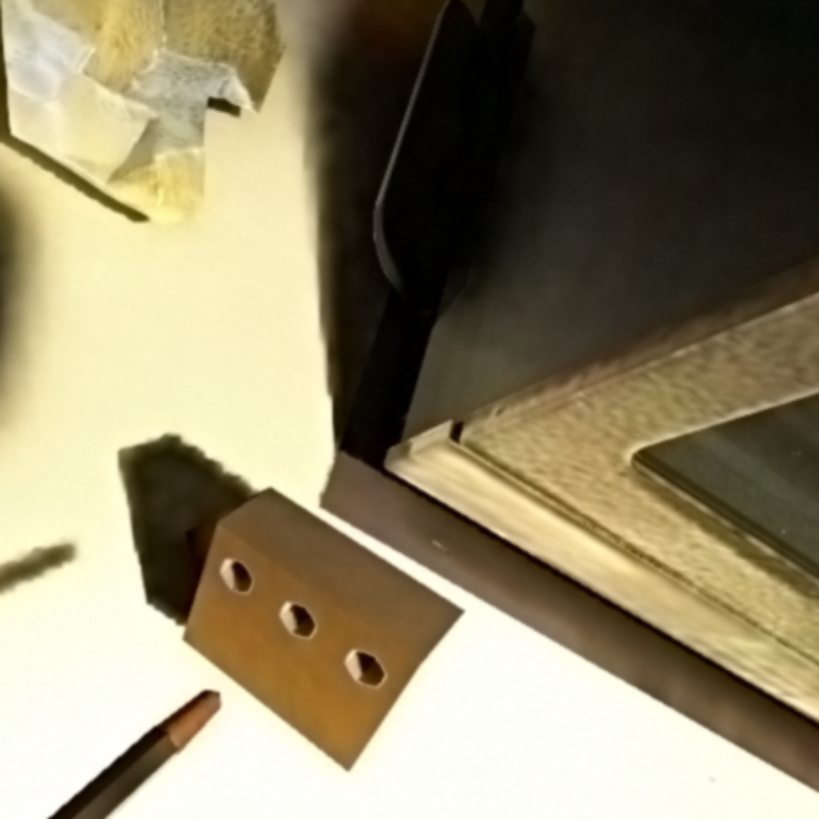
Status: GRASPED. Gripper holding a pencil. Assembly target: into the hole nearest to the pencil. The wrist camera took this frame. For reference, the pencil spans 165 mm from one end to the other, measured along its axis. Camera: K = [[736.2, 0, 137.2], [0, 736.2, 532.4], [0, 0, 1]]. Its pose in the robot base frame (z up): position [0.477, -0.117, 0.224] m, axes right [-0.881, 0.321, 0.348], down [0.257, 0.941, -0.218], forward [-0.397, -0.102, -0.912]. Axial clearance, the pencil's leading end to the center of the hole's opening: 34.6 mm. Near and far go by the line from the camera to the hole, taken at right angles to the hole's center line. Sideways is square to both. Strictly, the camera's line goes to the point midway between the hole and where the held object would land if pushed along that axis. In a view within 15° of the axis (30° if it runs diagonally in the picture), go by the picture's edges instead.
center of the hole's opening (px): [297, 620]
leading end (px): [220, 691]
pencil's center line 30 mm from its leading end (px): [122, 780]
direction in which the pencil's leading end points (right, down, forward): [0.68, -0.42, 0.60]
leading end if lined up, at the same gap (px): [211, 698]
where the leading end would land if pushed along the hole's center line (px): [307, 612]
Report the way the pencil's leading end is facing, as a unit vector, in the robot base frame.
[-0.94, -0.24, -0.22]
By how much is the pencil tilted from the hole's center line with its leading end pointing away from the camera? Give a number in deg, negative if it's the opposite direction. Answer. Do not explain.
-1
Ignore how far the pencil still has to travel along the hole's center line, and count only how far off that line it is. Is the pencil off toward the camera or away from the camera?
toward the camera
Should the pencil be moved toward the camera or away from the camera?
away from the camera
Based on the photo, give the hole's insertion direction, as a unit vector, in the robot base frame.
[-0.94, -0.24, -0.24]
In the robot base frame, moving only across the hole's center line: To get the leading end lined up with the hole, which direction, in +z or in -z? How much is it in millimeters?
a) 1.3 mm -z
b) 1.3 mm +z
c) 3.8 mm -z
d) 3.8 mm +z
c
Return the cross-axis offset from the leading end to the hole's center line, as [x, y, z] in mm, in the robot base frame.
[0.6, 1.2, -3.8]
